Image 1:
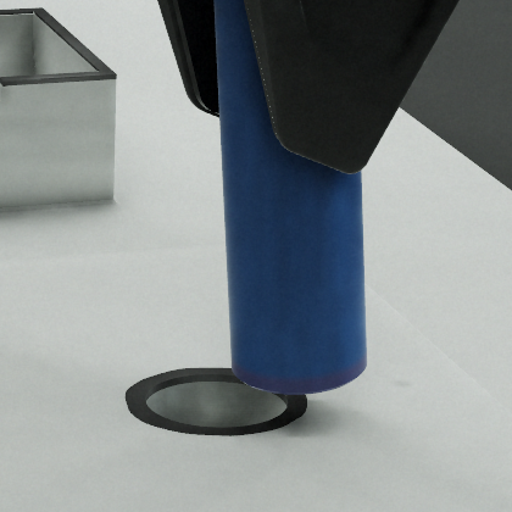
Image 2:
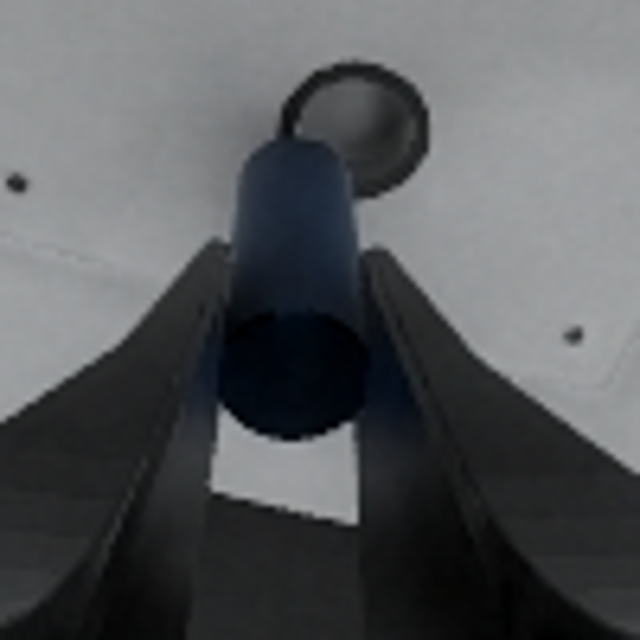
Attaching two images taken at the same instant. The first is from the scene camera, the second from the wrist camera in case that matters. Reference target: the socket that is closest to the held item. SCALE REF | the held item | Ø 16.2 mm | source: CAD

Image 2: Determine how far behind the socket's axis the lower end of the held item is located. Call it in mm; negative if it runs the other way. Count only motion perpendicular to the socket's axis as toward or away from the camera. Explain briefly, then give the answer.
Image 2: leading end at [295, 189], socket at [354, 134]
Image 1: leading end at [299, 367], socket at [216, 400]
Let g be the gap along the axis, d the offset away from image 2's camera, and s the offset to the right in image 2
s ≈ -8.8 mm
In image 2 it looks 6.8 mm out along the axis: 0.43 g + 0.9 d + 0.05 s = 6.8
In image 1 it looks 4.2 mm out along the axis: 0.93 g + 0.24 d + 0.28 s = 4.2
Solving: g = 5.8 mm, d = 5.3 mm
=> 5.3

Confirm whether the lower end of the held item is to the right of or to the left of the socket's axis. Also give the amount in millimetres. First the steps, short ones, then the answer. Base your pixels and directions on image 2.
Leading end at [295, 189], socket at [354, 134]
Gap along the axis ≈ 5.8 mm
Pushed straight in, it lands at [295, 170]
Its miss has a component of 61.0 px to the left
Scale that way ≈ 6.97 px/mm
Offset = 61.0 / 6.97 = 8.8 mm
=> left, 8.8 mm

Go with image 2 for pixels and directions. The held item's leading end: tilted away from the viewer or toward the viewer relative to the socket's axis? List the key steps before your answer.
If it were straight, the held item would be seen about 28° from end-on
It's seen about 23° from end-on
Its tail end leans 28 - 23 = 5° toward the viewer, so its leading end points away from the viewer
=> away
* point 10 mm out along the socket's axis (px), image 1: [219, 322]
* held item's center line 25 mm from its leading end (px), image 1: [291, 171]
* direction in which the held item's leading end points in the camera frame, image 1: [0.02, 0.92, 0.40]
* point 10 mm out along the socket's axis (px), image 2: [358, 166]
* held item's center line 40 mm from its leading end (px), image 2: [293, 331]
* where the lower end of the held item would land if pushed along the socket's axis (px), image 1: [297, 413]
